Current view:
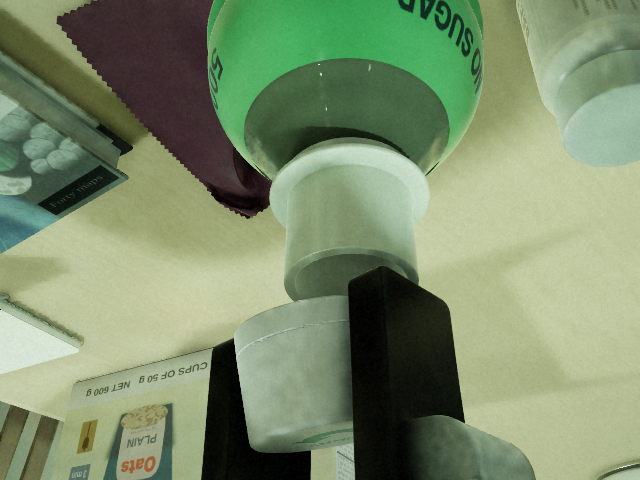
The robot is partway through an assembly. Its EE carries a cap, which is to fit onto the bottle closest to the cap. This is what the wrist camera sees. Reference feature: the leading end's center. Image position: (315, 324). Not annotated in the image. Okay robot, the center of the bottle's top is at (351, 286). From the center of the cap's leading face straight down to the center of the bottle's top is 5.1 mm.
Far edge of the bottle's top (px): (349, 319)
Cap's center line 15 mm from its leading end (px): (328, 403)
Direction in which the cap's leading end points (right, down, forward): [-0.16, -0.90, 0.42]
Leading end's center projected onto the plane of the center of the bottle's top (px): (315, 301)
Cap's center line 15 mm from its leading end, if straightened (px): (314, 400)

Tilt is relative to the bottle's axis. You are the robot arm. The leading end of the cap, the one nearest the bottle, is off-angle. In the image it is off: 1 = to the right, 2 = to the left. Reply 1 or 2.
2

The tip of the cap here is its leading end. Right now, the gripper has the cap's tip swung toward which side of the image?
Left

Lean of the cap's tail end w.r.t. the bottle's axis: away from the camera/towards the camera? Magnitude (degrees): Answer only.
10.9° away

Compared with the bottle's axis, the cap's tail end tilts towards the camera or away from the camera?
Away

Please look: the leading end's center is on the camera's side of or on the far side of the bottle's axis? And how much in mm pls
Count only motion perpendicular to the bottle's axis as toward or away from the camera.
5.5 mm to the far side
